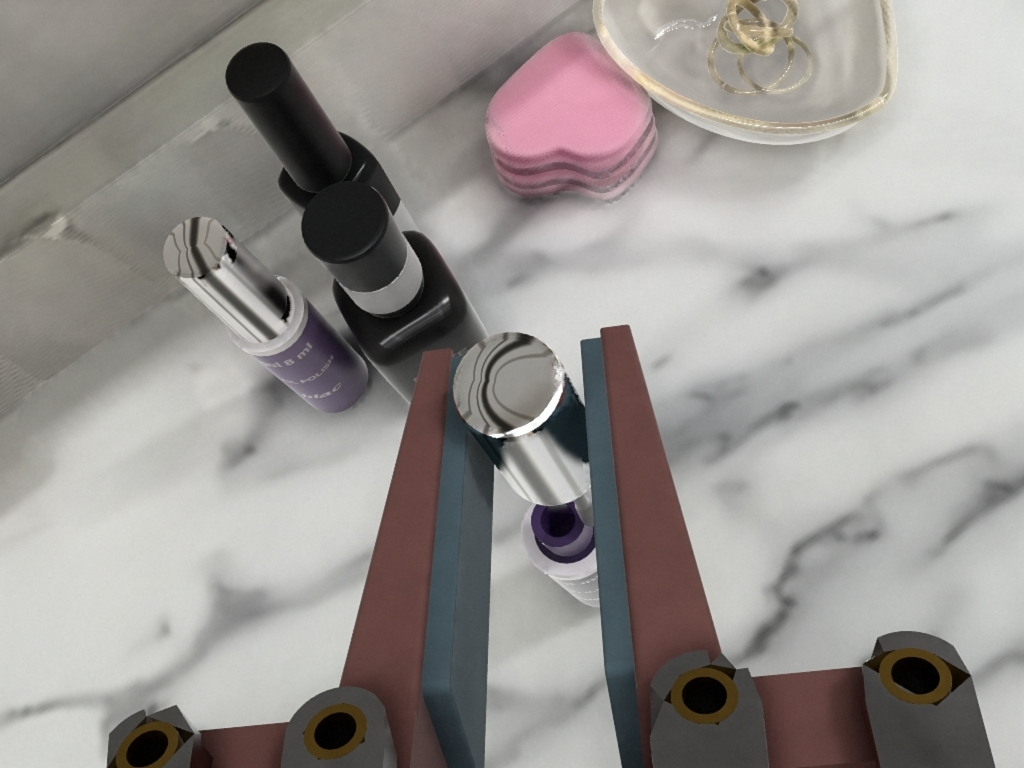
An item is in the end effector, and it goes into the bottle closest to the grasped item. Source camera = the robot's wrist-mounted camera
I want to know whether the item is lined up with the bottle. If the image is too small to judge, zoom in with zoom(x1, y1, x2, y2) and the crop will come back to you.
zoom(490, 410, 690, 610)
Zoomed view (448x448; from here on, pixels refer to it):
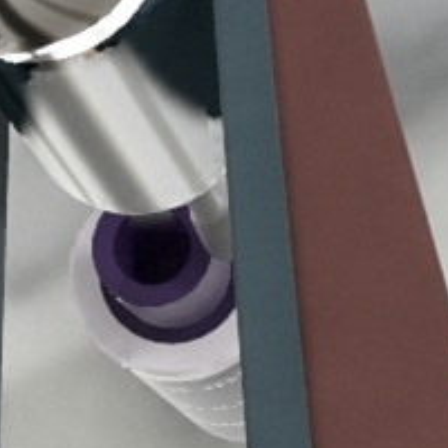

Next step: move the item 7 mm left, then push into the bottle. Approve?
Yes. It's already straight, so go ahead.

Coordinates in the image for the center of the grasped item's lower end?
(226, 239)

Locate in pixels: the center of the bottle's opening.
(152, 246)

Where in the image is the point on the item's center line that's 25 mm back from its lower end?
(185, 175)

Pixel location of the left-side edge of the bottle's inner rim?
(112, 247)

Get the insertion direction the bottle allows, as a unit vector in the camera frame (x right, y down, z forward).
[0.19, 0.32, 0.93]

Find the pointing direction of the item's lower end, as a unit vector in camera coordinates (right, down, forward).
[0.20, 0.32, 0.93]

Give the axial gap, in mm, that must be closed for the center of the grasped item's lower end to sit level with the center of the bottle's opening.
Can't tell exactly from nearly end-on: about 0 to 15 mm. A look from the side would help.

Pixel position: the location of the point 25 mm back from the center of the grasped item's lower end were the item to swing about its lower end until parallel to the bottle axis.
(189, 175)

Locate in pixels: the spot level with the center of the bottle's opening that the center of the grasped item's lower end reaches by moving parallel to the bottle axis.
(227, 241)
